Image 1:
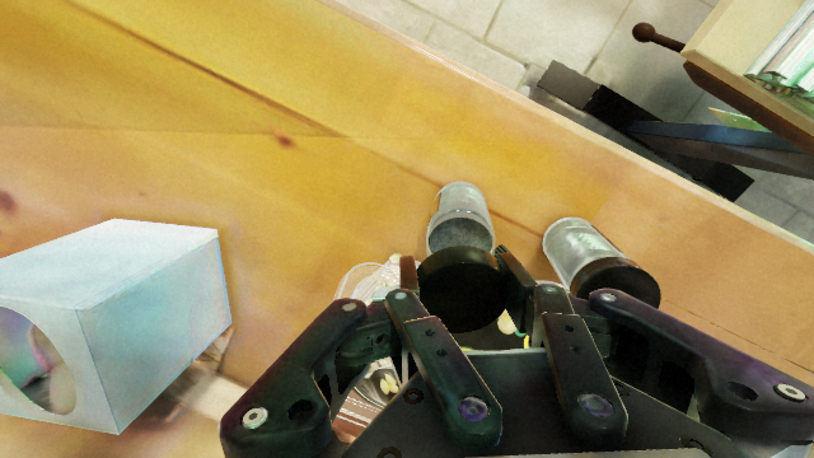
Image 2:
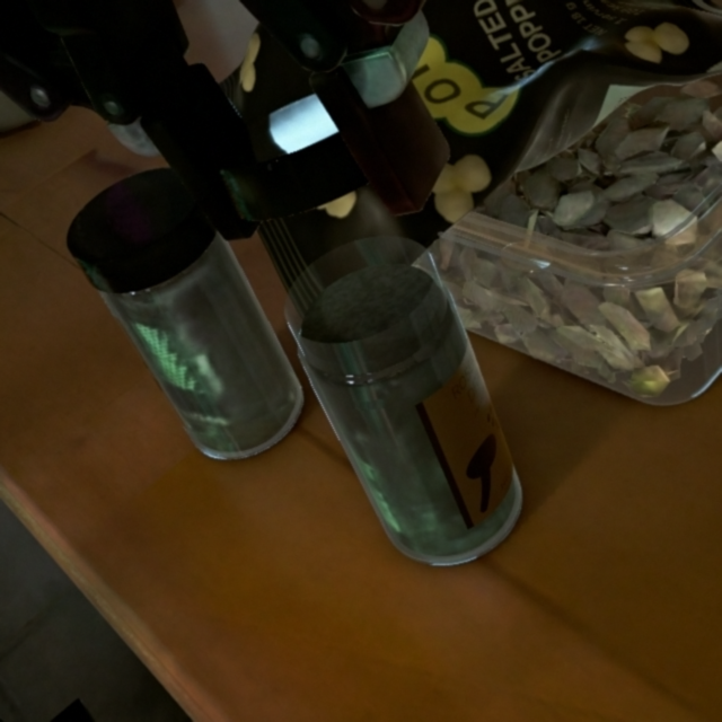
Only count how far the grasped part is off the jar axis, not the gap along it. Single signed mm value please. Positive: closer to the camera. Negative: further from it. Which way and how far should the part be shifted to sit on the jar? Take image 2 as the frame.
1.9

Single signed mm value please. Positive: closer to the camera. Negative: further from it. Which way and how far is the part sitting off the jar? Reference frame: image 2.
-1.9

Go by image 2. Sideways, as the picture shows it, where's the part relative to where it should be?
Too far right

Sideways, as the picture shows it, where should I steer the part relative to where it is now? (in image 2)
Further left

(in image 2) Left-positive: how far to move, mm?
3.2 mm

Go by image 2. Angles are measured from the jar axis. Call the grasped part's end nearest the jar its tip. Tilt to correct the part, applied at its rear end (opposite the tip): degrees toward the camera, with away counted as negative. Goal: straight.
15°

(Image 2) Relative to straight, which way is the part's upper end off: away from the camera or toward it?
Its upper end is off away from the camera.

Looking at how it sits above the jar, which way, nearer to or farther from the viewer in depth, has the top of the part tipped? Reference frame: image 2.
Away from the viewer
